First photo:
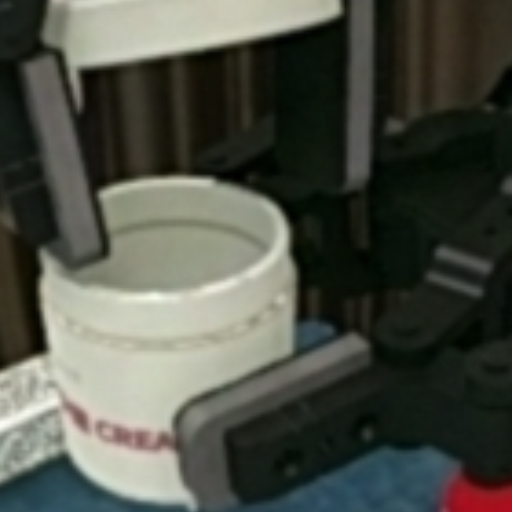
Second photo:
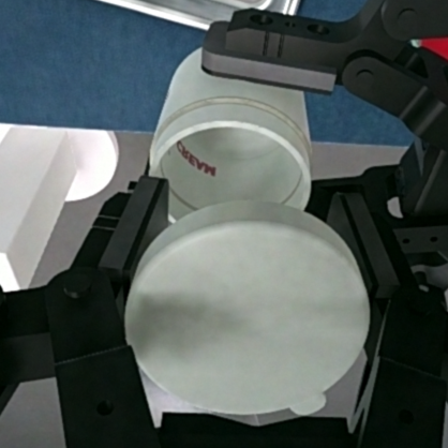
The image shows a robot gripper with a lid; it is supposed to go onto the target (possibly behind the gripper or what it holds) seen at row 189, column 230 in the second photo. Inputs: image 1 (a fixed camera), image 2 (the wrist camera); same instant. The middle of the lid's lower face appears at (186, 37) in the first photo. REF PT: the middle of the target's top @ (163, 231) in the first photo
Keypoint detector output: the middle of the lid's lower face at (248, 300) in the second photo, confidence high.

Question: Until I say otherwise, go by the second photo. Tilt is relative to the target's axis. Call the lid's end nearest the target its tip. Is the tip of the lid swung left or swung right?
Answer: It's swung left.
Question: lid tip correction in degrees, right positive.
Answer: 2
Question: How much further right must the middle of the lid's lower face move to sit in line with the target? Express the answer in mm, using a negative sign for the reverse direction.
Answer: -6
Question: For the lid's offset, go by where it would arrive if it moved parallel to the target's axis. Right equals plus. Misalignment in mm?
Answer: 6 mm
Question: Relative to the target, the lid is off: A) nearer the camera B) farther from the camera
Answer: B
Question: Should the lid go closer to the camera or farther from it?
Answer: Closer
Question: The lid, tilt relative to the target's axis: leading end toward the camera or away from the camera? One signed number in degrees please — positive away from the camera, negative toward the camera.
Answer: 15
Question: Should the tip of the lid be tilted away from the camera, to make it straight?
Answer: No
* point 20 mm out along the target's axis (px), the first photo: (154, 130)
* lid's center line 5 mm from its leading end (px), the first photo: (180, 8)
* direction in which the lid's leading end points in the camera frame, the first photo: [0.22, 0.93, 0.31]
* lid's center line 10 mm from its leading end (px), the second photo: (249, 329)
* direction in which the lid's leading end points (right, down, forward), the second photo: [-0.07, -0.46, 0.89]
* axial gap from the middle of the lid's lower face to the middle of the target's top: 36 mm
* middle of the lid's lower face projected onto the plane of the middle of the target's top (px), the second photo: (252, 197)
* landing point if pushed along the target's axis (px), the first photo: (200, 226)
